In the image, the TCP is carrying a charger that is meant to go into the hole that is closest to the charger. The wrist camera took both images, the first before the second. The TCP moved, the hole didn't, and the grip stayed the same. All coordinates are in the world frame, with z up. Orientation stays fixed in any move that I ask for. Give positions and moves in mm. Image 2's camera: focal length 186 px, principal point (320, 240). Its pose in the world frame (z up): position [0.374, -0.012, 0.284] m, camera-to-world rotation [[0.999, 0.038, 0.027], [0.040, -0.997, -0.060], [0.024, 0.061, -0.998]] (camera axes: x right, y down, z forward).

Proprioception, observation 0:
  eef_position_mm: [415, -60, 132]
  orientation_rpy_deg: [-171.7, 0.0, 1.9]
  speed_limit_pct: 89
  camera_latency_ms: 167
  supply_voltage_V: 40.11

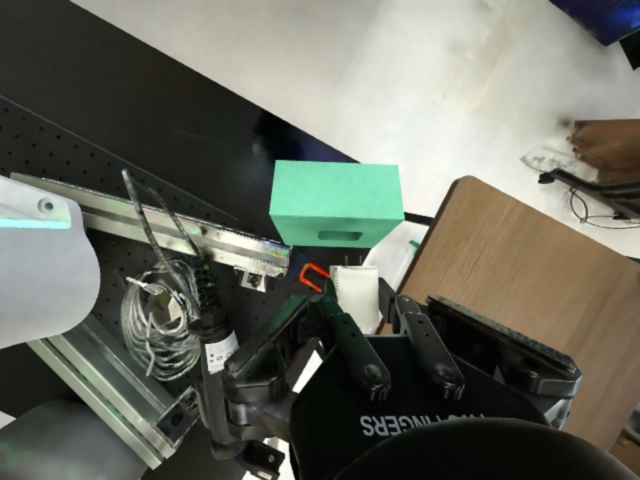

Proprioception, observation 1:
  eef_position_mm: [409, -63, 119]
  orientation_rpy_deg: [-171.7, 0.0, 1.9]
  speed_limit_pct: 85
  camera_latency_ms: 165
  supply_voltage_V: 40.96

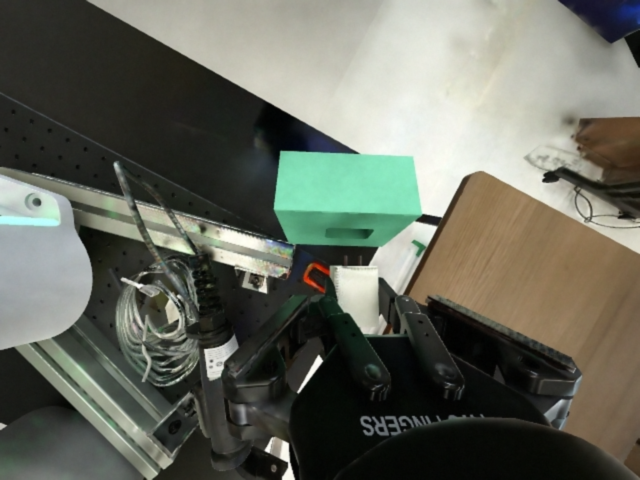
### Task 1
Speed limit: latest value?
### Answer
85%
